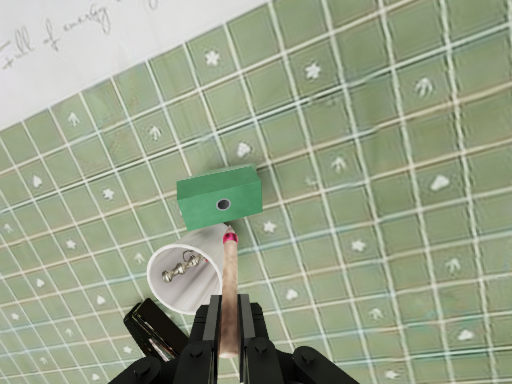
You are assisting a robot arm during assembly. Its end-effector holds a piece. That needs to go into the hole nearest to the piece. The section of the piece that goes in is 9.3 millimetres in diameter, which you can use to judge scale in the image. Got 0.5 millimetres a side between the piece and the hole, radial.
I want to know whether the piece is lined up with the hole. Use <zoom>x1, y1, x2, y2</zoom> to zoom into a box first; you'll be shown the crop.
<zoom>170, 170, 270, 270</zoom>
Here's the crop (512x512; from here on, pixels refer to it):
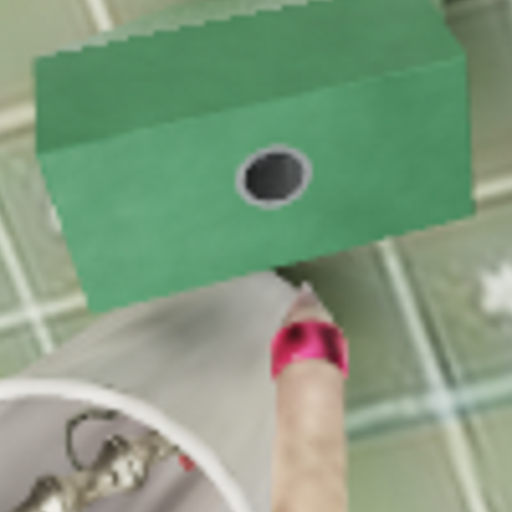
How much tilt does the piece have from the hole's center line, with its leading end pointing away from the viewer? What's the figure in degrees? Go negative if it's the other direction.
-6
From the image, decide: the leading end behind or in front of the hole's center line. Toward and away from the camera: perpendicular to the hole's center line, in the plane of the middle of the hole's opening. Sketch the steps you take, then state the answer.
Leading end at [305, 284], hole at [274, 177]
Gap along the axis ≈ 11.4 mm
Pushed straight in, it lands at [292, 242]
Its miss has a component of 67.7 px away from the viewer
Scale that way ≈ 4.44 px/mm
Offset = 67.7 / 4.44 = 15.2 mm
Answer: behind
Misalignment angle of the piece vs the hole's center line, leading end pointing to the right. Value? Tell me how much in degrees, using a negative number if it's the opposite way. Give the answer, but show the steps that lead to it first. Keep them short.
Leading end at [305, 284]
30 mm back along its center line: [305, 441]
If it were straight, that would be at [348, 417]
The difference has a component of 48.9 px to the left
At about 6.83 px/mm, that's 48.9 / 6.83 = 7.2 mm
Its rear end leans asin(7.2 / 30) = 14° that way, so its leading end points to the right
Answer: 14
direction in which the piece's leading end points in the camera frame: [-0.09, -0.66, 0.74]
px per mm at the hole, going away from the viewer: 4.7
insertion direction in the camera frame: [-0.31, -0.53, 0.79]
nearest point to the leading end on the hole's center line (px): [287, 218]
